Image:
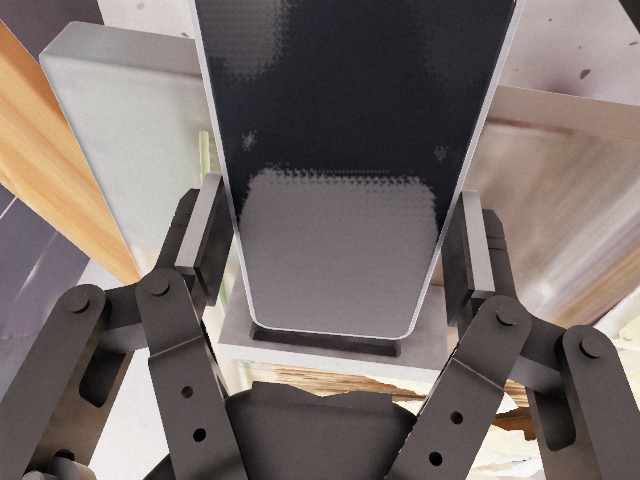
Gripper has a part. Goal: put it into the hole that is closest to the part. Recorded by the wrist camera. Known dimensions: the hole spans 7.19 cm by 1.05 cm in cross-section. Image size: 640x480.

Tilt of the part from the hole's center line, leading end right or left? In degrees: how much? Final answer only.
right, 1.5°

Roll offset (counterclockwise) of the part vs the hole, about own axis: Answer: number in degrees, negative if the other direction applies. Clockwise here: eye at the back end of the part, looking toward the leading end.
1.3

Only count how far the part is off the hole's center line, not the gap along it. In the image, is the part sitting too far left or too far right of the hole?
Right

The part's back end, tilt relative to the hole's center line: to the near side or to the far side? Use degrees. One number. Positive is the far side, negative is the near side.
4.5

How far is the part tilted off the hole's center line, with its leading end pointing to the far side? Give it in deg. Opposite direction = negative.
-4.5
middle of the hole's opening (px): (325, 338)
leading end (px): (330, 327)
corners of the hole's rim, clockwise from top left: (252, 319), (400, 337), (400, 358), (248, 339)
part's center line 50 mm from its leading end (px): (335, 256)
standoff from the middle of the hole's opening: 13.4 mm
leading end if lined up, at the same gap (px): (326, 325)
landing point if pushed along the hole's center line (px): (329, 339)
